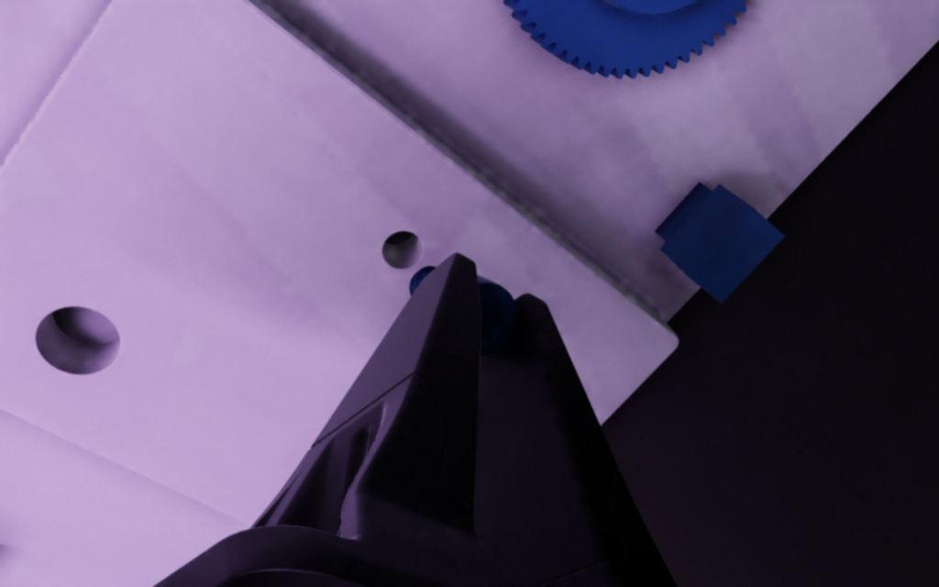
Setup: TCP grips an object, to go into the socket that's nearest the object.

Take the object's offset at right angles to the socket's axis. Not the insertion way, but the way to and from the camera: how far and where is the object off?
1.1 mm too close to the camera
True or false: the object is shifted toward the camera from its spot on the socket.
True
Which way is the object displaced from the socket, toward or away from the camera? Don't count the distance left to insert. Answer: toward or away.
toward
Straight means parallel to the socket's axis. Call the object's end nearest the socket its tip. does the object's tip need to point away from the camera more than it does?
no
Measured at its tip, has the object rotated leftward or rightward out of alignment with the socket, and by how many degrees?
Leftward, 14°
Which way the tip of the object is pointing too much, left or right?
It points too much to the left.
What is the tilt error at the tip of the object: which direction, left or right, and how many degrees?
Left, 14°
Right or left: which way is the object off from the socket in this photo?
It's off to the right.
